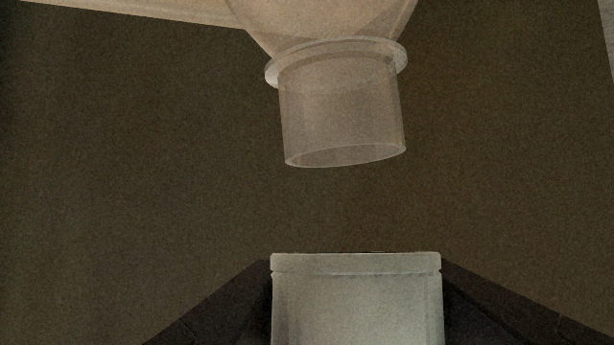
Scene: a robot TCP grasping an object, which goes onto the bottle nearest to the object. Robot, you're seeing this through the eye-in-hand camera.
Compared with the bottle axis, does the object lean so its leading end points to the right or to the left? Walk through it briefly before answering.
Leading end at (354, 252)
10 mm back along its center line: (355, 305)
If it were straight, that would be at (359, 305)
The difference has a component of 4.5 px to the left
At about 5.25 px/mm, that's 4.5 / 5.25 = 0.9 mm
Its rear end leans asin(0.9 / 10) = 5° that way, so its leading end points to the right
Answer: Right

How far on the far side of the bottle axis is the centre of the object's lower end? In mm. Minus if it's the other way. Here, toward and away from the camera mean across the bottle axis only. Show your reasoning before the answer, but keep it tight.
Leading end at (354, 252), bottle at (345, 156)
Gap along the axis ≈ 19.4 mm
Pushed straight on, it lands at (343, 154)
Its miss has a component of 2.6 px nearer to the camera
Scale that way ≈ 0.88 px/mm
Offset = 2.6 / 0.88 = 3.0 mm
Answer: -3.0

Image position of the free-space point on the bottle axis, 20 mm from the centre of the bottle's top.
(355, 254)

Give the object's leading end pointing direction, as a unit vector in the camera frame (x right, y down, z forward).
[-0.01, -0.99, 0.15]

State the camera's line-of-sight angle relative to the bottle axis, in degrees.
80°

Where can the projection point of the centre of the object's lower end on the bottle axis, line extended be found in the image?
(355, 252)
